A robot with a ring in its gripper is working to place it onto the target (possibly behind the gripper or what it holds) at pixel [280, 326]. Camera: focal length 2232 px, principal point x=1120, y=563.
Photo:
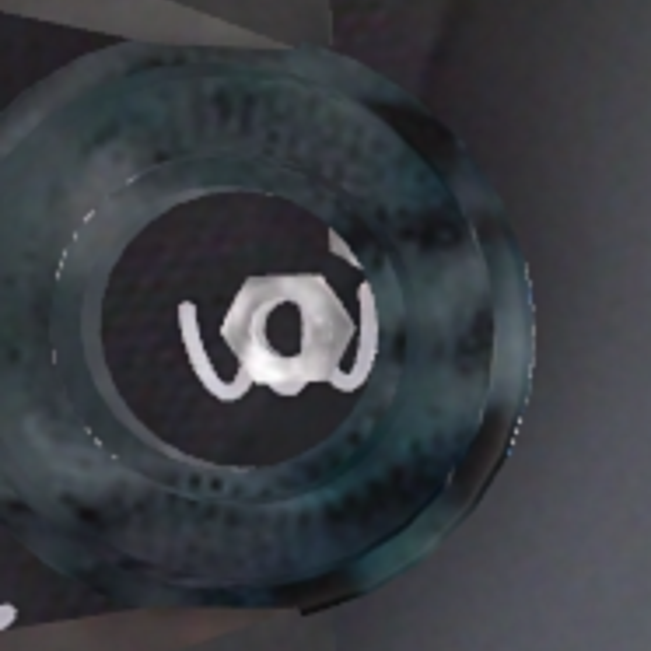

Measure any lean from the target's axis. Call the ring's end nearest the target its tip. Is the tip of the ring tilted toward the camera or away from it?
away

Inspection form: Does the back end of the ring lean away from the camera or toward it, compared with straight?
The back end leans 3° toward the camera.

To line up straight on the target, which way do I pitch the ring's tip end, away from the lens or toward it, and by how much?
Toward the lens, 3°

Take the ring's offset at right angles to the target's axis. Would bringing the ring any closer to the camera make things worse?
No

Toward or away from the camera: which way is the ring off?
Away from the camera

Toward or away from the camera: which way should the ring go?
Toward the camera
